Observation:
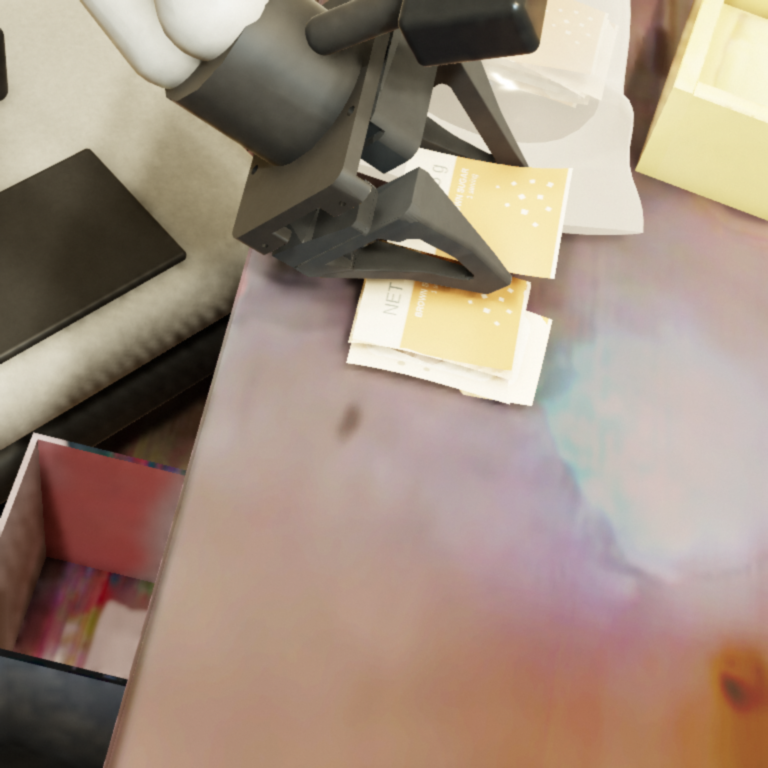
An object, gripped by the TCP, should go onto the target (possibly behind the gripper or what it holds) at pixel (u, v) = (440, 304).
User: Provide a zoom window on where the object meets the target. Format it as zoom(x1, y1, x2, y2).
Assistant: zoom(320, 100, 730, 510)
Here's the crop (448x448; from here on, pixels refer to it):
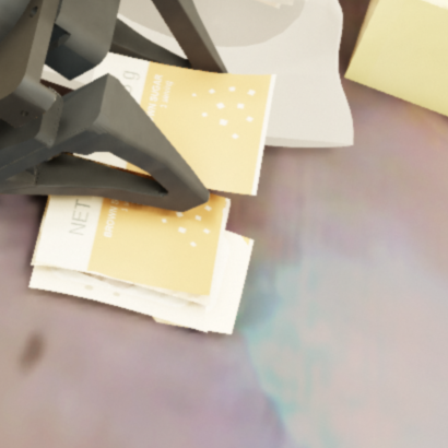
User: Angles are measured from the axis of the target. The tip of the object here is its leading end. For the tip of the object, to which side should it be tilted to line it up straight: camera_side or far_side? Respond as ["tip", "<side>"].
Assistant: ["tip", "camera_side"]
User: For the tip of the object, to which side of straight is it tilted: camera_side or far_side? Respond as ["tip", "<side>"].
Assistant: ["tip", "far_side"]
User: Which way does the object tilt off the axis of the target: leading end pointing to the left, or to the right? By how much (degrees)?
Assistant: Right, 3°
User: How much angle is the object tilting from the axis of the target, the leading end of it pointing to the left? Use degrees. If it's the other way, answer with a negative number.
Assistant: -3
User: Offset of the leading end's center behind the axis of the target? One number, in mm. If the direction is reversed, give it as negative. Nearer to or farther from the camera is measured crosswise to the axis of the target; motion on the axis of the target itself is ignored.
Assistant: 28.4
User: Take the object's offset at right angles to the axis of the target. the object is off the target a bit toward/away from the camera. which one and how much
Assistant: away, 28.4 mm
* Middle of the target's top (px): [131, 223]
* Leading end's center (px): [173, 131]
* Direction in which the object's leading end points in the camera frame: [-0.08, 0.48, 0.87]
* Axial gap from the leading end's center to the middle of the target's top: 21.9 mm
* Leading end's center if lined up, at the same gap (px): [143, 187]
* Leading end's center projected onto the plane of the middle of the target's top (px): [160, 168]
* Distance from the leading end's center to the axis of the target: 28.7 mm
